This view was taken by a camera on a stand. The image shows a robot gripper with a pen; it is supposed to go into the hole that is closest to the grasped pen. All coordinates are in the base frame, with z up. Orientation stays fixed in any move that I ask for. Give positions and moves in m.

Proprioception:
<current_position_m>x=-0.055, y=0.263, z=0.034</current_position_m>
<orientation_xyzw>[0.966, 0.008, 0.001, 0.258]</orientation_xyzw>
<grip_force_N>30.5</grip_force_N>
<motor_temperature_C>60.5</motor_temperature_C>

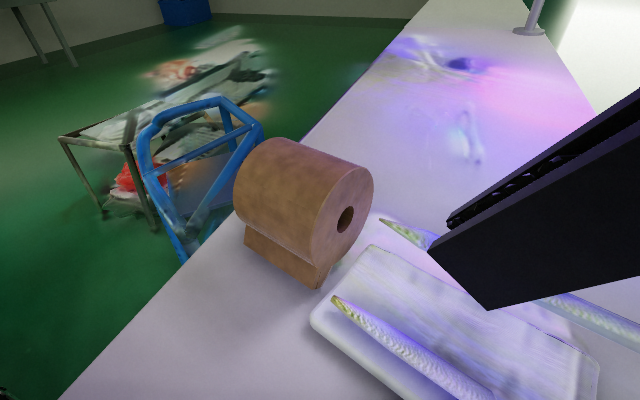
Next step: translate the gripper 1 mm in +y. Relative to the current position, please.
x=0.000, y=0.001, z=0.000
